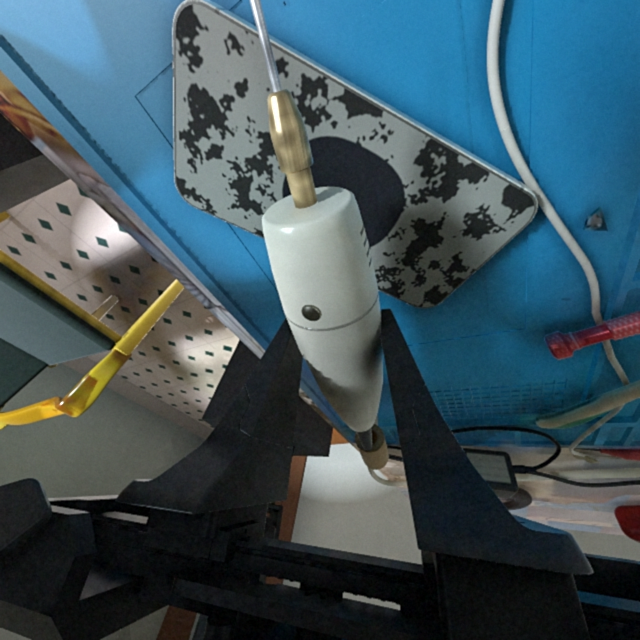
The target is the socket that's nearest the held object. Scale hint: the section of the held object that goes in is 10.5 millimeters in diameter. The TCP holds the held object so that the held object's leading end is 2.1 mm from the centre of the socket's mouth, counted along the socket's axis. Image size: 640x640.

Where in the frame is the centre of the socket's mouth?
(369,437)
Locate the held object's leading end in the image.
(367,446)
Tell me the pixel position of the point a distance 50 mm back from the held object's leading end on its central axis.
(358,409)
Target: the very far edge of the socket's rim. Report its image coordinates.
(366,429)
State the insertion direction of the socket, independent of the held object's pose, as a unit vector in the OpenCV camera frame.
[0.25, 0.69, 0.68]
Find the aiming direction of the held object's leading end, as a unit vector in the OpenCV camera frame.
[0.22, 0.72, 0.65]
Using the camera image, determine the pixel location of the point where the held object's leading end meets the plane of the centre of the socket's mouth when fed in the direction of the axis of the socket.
(368,447)
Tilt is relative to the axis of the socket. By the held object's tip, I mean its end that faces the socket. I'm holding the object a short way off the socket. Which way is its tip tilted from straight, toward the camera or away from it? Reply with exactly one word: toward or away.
toward
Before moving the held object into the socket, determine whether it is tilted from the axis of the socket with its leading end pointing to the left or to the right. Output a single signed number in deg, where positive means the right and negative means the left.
-2
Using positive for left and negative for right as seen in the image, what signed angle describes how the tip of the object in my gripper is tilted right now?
2°
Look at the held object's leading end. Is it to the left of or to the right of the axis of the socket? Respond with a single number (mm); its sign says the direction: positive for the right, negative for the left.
-3
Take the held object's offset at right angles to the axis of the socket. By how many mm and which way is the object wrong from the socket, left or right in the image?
3 mm left
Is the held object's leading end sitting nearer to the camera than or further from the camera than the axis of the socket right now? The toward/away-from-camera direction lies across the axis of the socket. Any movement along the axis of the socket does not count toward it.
nearer
